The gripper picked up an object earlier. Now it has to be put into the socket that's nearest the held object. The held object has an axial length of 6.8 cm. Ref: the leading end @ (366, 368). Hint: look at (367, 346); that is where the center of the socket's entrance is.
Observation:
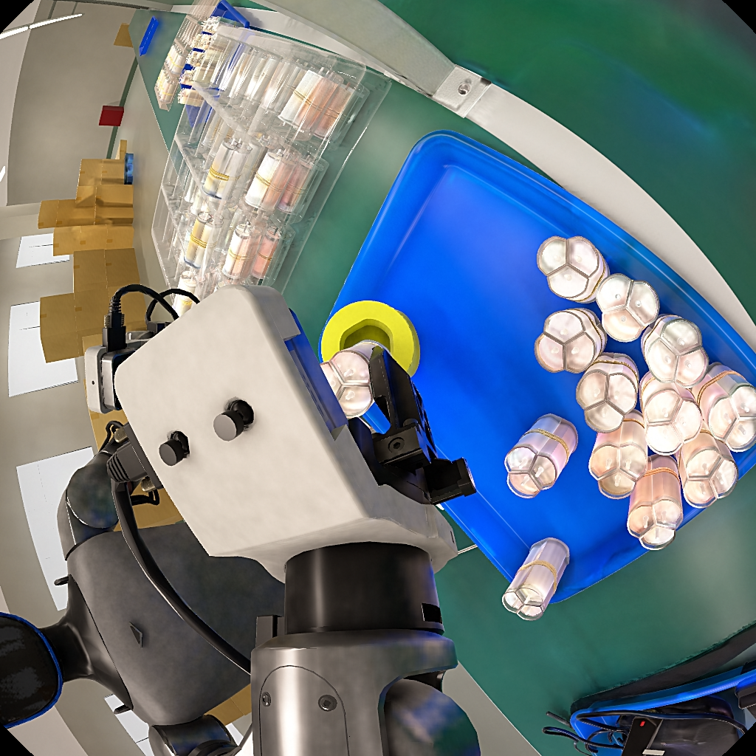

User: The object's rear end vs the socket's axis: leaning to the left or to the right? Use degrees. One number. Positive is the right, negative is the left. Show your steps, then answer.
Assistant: Leading end at (366, 368)
50 mm back along its center line: (348, 380)
If it were straight, that would be at (365, 368)
The difference has a component of 16.7 px to the left
At about 1.89 px/mm, that's 16.7 / 1.89 = 8.8 mm
Its rear end leans asin(8.8 / 50) = 10° that way, so its leading end points to the right
So: -10

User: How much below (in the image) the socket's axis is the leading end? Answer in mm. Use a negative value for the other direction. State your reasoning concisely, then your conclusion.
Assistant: Leading end at (366, 368), socket at (367, 346)
Gap along the axis ≈ 9.4 mm
Pushed straight in, it lands at (366, 368)
Its miss has a component of 21.9 px toward the bottom of the picture
Scale that way ≈ 1.43 px/mm
Offset = 21.9 / 1.43 = 15.3 mm
So: 15.3

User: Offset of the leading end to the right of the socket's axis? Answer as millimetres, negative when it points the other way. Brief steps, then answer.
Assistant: Leading end at (366, 368), socket at (367, 346)
Gap along the axis ≈ 9.4 mm
Pushed straight in, it lands at (366, 368)
Its miss has a component of 0.9 px to the left
Scale that way ≈ 1.44 px/mm
Offset = 0.9 / 1.44 = 0.6 mm
So: -0.6

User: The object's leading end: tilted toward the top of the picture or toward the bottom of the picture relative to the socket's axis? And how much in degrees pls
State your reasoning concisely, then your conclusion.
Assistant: Leading end at (366, 368)
50 mm back along its center line: (348, 380)
If it were straight, that would be at (365, 368)
The difference has a component of 11.7 px toward the bottom of the picture
At about 1.89 px/mm, that's 11.7 / 1.89 = 6.2 mm
Its rear end leans asin(6.2 / 50) = 7° that way, so its leading end points toward the top of the picture
So: Up, 7°

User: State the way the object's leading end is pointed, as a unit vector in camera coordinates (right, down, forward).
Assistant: [0.16, -0.15, 0.98]
